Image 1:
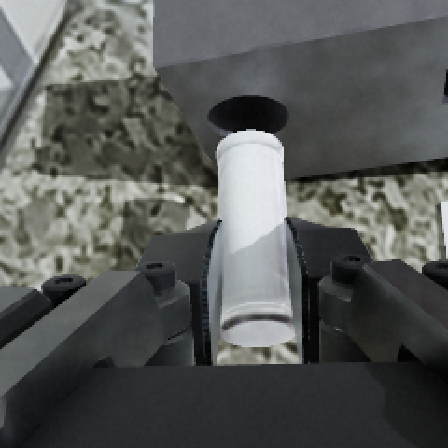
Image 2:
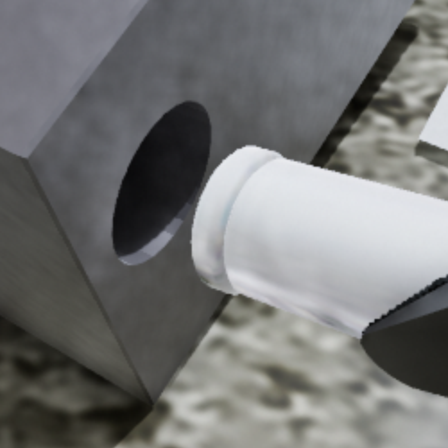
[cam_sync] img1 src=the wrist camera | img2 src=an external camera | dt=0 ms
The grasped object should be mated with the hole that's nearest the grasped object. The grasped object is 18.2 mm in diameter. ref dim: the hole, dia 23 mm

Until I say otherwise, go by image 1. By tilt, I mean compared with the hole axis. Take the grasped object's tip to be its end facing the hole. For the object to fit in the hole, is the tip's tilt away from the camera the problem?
Yes
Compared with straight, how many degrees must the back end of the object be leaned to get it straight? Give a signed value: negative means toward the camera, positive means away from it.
+10°
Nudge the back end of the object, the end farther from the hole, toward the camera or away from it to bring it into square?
Away from it
